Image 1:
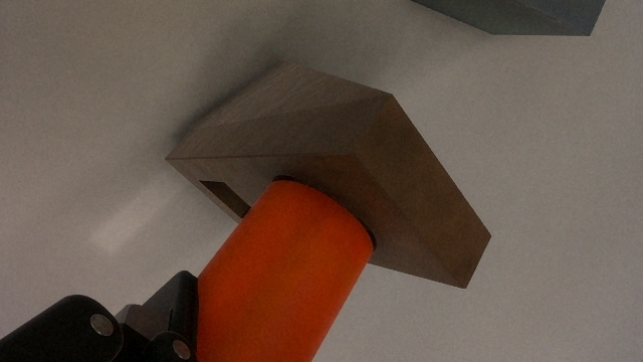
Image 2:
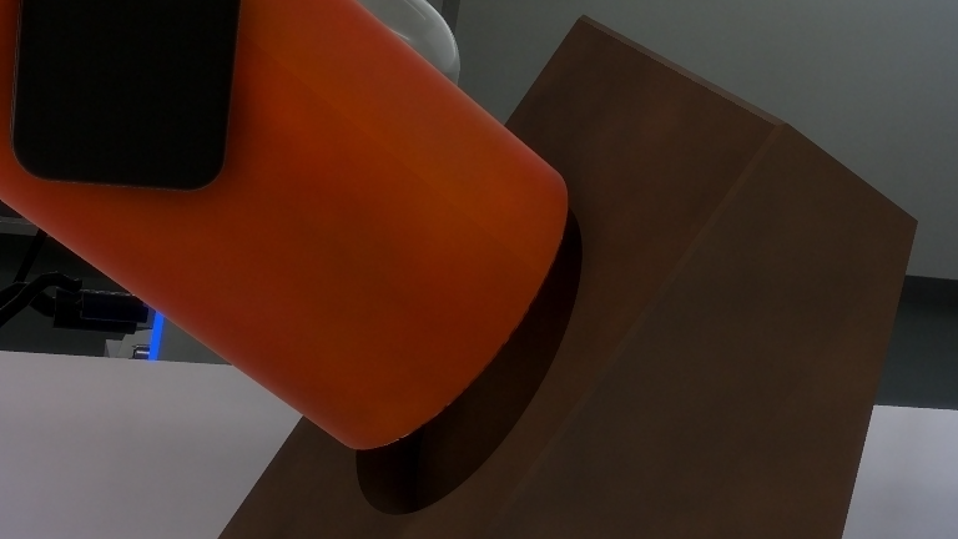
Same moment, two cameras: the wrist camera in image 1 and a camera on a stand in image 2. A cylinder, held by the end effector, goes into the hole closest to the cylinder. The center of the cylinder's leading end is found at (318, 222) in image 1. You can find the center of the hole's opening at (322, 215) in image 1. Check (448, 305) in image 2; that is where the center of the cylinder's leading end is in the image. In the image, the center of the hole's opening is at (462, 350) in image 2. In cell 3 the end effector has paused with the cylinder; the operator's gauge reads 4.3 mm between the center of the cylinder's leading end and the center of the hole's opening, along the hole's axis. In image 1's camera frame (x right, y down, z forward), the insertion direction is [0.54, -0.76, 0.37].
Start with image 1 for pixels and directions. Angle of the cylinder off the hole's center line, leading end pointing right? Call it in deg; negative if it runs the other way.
-1

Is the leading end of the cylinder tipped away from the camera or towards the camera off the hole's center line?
away

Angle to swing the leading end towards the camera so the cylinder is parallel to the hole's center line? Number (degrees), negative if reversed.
7

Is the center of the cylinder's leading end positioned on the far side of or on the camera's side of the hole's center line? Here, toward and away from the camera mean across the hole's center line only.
camera's side

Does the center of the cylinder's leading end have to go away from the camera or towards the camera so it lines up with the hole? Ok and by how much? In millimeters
away, 4.4 mm
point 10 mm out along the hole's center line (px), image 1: (308, 237)
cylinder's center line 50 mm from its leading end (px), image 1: (237, 344)
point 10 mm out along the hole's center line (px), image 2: (402, 314)
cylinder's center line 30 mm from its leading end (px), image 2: (271, 168)
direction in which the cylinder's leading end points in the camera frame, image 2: [0.73, 0.58, 0.37]
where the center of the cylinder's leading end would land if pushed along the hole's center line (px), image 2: (473, 320)
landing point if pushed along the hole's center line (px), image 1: (324, 212)
